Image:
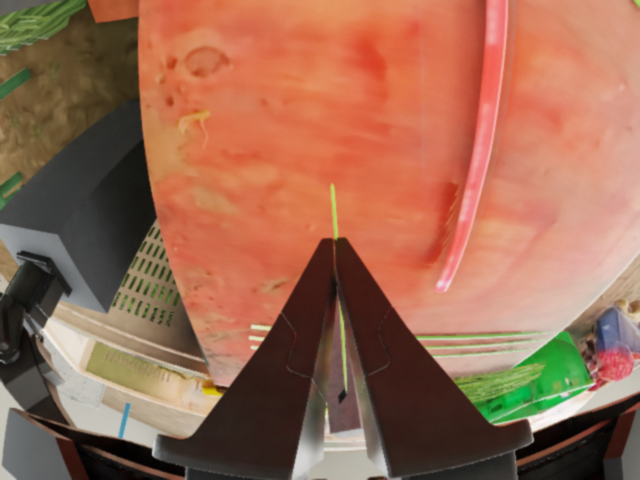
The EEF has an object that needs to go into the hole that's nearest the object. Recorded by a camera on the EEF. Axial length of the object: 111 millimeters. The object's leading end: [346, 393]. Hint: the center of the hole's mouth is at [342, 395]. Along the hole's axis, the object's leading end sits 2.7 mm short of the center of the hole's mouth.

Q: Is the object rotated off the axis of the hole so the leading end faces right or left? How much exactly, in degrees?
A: 14.5° left
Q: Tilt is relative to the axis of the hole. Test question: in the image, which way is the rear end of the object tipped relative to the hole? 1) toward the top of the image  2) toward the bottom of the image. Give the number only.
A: 1
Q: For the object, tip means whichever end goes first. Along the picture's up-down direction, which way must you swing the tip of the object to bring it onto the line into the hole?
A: Upward
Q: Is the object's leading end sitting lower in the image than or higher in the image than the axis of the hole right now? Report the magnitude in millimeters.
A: 0 mm
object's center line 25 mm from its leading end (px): [344, 365]
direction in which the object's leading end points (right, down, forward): [0.09, 0.88, 0.46]
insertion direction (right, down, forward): [0.35, 0.67, 0.65]
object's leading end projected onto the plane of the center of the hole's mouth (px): [347, 394]
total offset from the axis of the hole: 3 mm
